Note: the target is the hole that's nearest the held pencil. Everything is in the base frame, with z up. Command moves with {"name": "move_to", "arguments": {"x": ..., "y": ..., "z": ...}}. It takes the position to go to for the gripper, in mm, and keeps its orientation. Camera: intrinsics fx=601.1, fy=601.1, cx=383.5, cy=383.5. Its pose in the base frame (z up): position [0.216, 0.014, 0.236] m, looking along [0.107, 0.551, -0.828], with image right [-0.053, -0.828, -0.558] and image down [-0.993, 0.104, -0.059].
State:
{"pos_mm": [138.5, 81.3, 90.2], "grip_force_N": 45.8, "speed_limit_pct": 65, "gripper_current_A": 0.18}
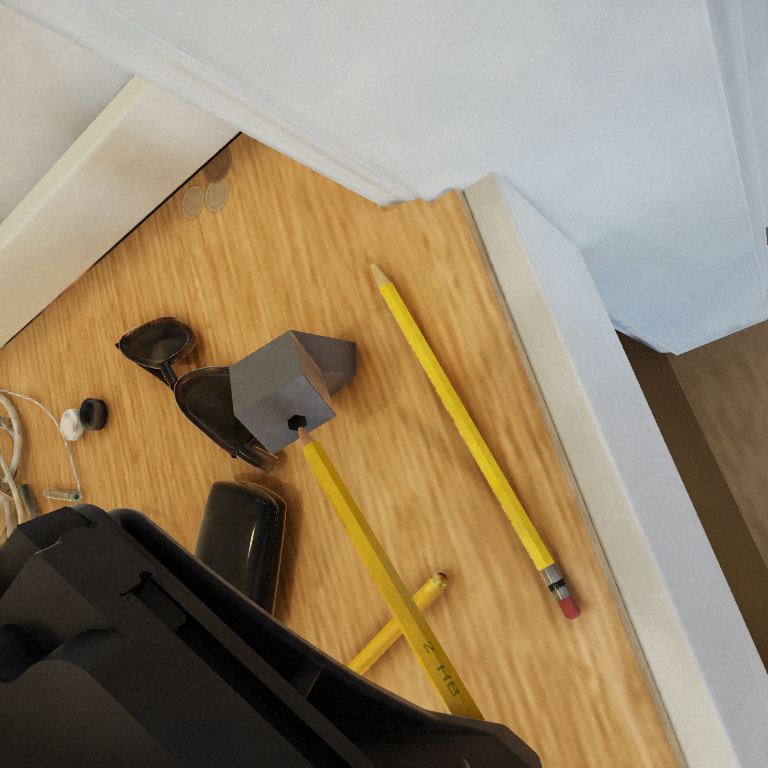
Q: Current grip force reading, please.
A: 45.8 N
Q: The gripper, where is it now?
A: [138.5, 81.3, 90.2]
